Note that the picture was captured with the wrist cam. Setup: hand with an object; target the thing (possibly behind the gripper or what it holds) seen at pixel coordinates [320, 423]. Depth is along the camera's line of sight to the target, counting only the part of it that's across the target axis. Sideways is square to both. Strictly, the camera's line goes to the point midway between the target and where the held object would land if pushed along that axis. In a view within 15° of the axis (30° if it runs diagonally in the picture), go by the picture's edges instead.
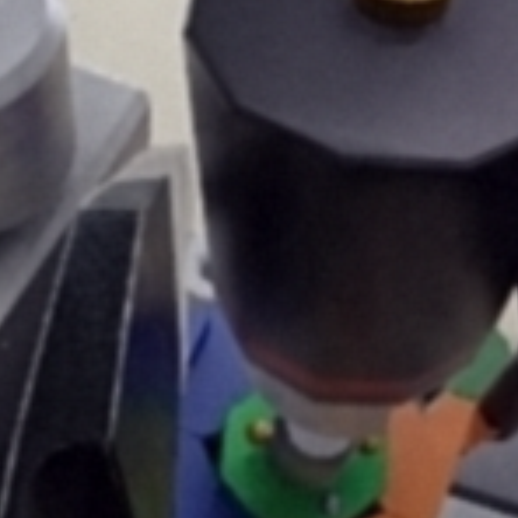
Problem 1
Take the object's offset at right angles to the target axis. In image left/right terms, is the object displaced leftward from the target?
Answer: Yes
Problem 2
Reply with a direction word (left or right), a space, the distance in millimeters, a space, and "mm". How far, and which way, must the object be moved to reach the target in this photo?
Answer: right 1.8 mm
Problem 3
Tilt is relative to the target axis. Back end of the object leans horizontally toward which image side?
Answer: Left
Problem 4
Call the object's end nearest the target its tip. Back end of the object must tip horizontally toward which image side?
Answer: Right
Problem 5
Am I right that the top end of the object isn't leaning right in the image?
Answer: Yes
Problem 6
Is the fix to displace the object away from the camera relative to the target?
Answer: No
